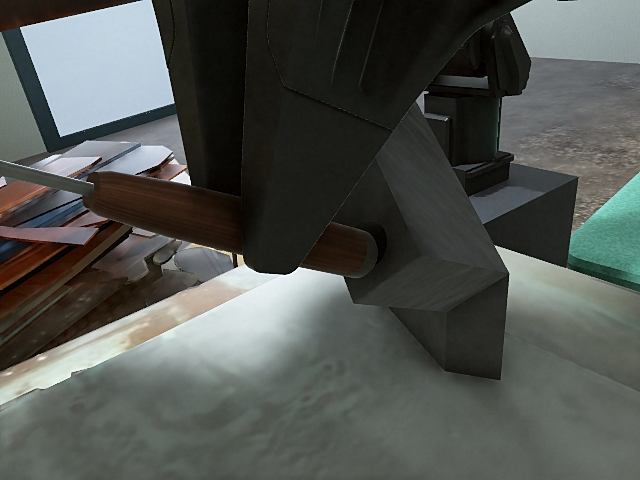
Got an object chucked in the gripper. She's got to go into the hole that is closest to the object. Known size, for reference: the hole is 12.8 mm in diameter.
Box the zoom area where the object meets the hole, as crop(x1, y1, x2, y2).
crop(310, 190, 470, 350)
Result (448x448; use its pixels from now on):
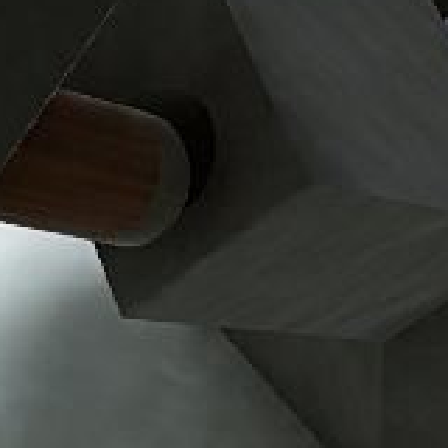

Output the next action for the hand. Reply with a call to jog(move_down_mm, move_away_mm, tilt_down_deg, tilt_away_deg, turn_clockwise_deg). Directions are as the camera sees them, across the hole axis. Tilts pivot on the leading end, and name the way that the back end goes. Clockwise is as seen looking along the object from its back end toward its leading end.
jog(-3.0, 2.8, 2, 2, 0)
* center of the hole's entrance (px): [160, 151]
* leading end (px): [147, 182]
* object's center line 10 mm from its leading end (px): [74, 165]
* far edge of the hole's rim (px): [110, 142]
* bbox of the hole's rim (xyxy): [109, 83, 215, 219]
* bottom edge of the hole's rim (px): [147, 219]
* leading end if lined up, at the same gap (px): [130, 145]
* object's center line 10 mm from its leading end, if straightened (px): [71, 168]
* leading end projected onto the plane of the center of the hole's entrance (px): [177, 188]
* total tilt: 3°
